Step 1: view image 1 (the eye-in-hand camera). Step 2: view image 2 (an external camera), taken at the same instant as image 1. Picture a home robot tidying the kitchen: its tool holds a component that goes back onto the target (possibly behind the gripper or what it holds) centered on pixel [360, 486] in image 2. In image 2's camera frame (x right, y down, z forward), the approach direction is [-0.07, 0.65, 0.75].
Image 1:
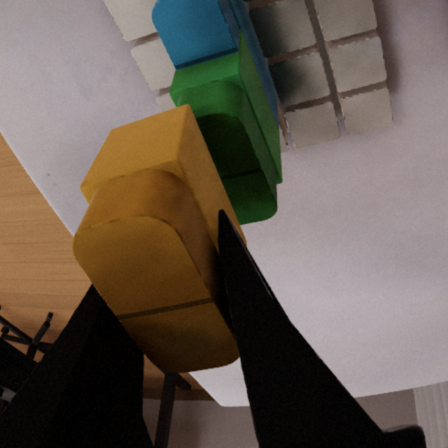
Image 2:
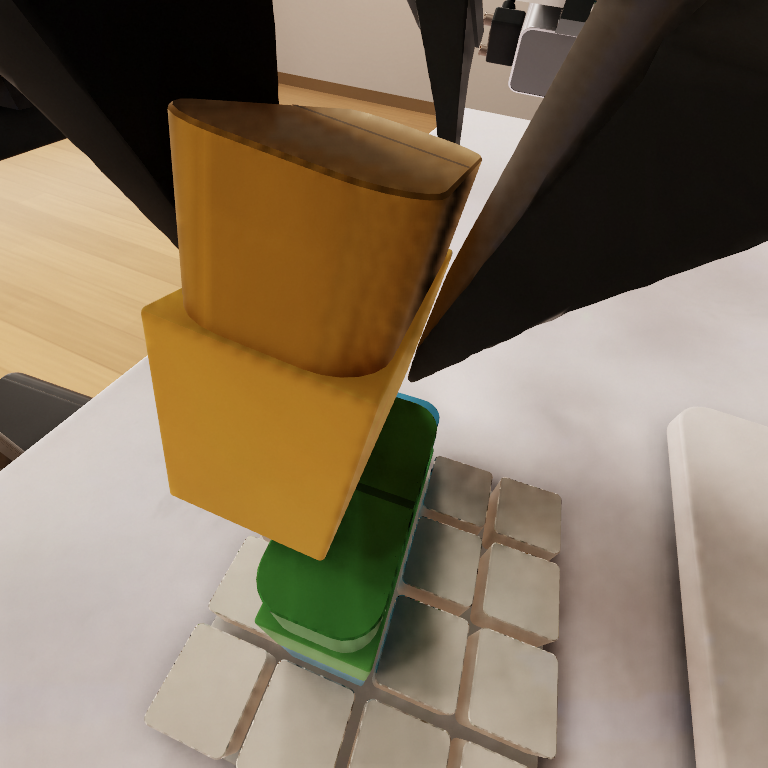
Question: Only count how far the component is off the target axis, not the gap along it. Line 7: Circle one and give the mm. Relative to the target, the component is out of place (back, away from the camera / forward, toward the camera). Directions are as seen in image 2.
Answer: Back, away from the camera, 13.2 mm
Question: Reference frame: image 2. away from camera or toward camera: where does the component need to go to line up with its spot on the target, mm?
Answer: toward camera, 13.2 mm
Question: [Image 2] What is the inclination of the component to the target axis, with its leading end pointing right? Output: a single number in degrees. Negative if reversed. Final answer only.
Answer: -12
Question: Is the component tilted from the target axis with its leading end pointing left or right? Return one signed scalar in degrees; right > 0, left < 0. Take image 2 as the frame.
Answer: -12
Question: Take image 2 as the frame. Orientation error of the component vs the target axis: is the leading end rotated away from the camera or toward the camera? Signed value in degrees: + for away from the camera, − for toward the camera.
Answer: -8
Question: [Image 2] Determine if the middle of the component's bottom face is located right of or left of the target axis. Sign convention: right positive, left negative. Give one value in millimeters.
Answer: -9.1
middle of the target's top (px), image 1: (227, 177)
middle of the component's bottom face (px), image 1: (182, 190)
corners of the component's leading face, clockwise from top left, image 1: (109, 129), (189, 102), (247, 242), (177, 259)
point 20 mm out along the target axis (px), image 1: (224, 217)
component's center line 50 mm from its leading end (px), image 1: (165, 289)
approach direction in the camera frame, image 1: [0.09, -0.60, 0.80]
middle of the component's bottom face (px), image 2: (318, 416)
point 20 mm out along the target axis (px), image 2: (362, 441)
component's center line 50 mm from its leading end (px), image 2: (367, 190)
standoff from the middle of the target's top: 10.8 mm
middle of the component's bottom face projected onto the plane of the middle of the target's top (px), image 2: (321, 441)
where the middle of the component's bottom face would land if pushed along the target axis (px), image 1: (185, 169)
